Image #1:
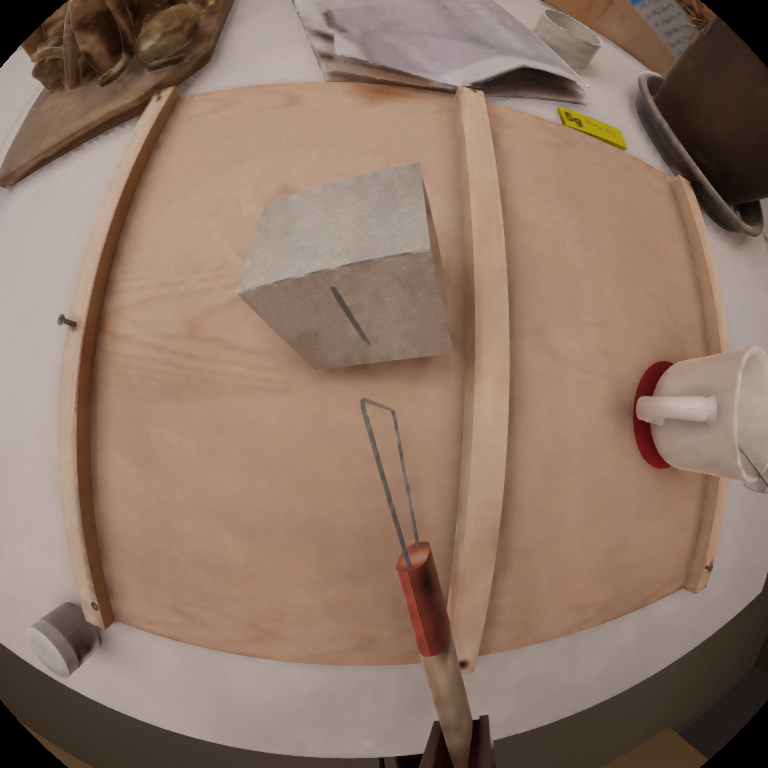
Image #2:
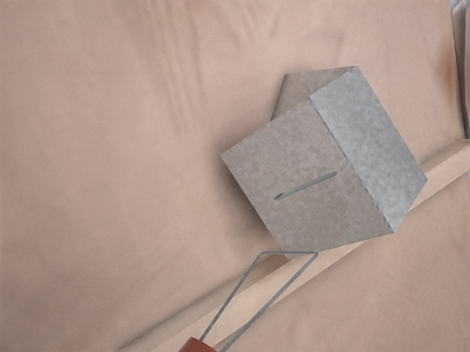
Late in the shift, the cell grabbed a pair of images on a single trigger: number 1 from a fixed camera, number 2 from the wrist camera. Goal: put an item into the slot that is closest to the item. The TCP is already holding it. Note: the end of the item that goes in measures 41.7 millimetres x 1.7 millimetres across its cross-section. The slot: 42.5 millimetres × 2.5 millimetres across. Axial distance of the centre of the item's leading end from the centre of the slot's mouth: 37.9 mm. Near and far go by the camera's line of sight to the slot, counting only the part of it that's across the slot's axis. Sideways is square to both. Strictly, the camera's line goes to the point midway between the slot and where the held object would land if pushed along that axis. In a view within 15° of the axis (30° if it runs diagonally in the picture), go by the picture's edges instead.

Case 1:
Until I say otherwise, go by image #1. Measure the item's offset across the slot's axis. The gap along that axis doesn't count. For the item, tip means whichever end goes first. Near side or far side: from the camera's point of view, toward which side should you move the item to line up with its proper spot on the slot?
Far side
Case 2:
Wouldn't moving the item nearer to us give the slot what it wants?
No
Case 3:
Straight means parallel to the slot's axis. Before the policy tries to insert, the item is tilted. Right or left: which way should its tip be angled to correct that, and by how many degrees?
Right, 14 degrees
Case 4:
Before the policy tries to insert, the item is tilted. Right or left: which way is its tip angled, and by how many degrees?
Left, 14 degrees
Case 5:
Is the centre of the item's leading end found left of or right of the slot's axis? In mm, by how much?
right, 9.9 mm
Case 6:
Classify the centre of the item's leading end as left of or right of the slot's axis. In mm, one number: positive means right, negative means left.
+9.9
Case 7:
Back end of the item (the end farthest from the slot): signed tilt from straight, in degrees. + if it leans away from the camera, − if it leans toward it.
11°
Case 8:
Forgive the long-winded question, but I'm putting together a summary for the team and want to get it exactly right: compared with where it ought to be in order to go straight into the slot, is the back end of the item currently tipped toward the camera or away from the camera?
Away
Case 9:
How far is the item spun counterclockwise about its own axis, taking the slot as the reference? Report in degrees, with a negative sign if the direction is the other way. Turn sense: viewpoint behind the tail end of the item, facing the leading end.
-1
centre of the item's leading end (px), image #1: (379, 403)
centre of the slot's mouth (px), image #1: (352, 320)
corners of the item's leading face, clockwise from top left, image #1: (358, 396), (363, 395), (393, 407), (390, 408)
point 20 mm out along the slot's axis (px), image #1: (350, 366)
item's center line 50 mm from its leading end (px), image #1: (417, 559)
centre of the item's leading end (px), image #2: (288, 251)
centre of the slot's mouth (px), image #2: (302, 187)
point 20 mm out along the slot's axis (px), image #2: (280, 207)
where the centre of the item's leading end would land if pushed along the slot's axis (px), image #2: (329, 205)
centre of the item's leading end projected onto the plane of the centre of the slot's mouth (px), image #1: (380, 302)
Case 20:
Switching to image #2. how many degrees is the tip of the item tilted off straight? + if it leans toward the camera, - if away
+17°
